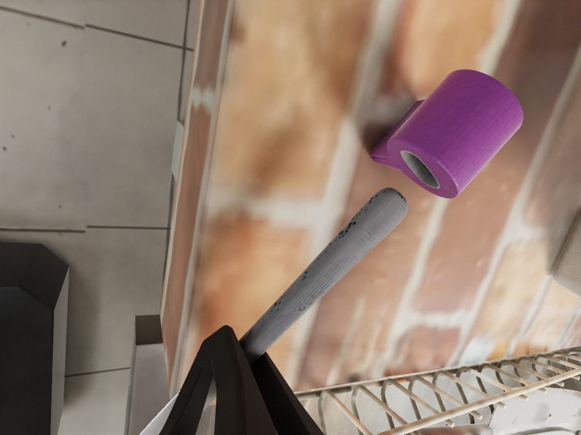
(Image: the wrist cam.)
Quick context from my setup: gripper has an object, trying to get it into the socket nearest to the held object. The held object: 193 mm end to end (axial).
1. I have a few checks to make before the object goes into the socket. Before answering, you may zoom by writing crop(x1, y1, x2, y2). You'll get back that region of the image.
crop(260, 120, 460, 320)
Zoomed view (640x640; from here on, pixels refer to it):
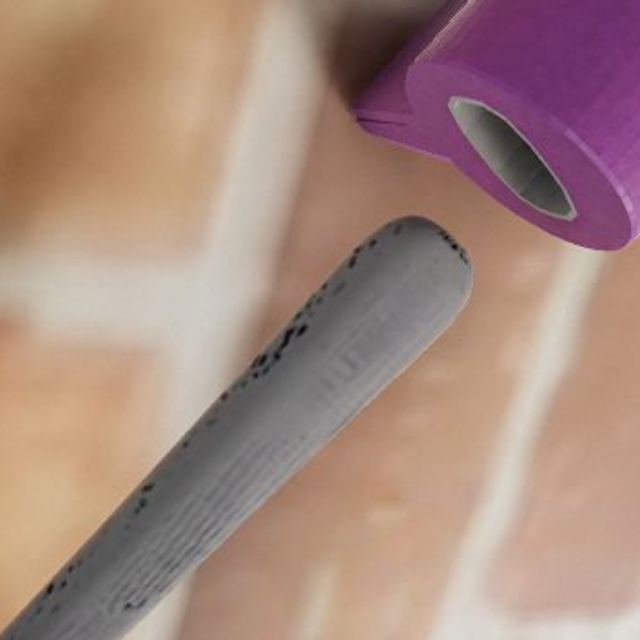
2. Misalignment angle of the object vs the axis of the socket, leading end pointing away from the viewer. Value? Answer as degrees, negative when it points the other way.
-7
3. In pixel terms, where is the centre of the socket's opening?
(512, 159)
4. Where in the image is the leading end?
(450, 238)
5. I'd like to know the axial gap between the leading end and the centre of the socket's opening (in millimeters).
11.4 mm
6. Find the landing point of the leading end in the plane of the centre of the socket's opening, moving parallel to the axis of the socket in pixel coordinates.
(517, 164)
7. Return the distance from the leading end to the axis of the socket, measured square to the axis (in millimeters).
0.8 mm
